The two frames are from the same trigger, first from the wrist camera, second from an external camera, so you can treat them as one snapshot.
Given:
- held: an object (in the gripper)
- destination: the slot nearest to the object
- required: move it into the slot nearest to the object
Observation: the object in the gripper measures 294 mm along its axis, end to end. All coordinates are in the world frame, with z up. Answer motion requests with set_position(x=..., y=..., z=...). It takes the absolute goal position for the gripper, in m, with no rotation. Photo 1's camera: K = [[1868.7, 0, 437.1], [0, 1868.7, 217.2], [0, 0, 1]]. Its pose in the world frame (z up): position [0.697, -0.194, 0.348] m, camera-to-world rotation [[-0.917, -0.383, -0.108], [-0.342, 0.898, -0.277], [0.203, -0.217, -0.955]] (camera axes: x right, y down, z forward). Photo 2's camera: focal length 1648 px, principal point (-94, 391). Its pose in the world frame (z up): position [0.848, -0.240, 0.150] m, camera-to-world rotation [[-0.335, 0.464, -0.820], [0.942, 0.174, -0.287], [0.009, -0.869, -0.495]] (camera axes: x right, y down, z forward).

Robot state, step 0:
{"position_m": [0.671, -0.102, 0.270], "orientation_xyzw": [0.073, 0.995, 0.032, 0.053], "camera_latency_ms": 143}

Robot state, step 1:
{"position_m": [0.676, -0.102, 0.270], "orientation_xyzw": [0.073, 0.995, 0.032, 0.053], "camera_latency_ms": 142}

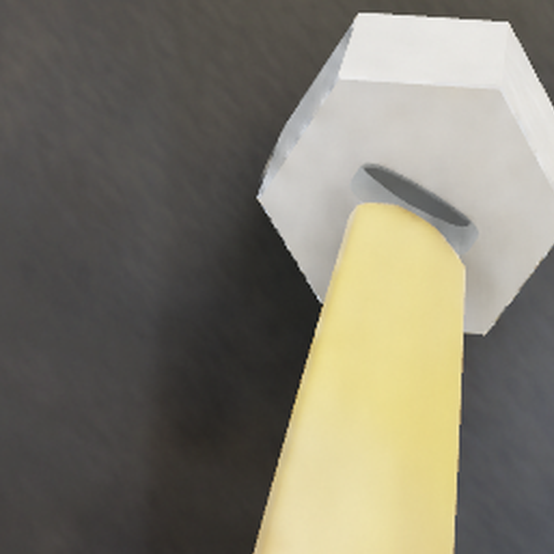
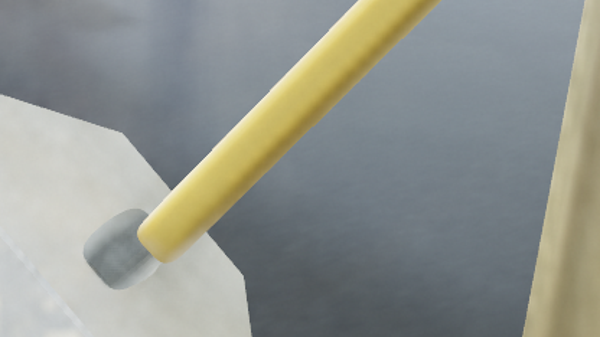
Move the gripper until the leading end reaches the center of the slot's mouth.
set_position(x=0.676, y=-0.106, z=0.268)
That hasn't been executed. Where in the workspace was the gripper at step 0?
[0.671, -0.102, 0.270]
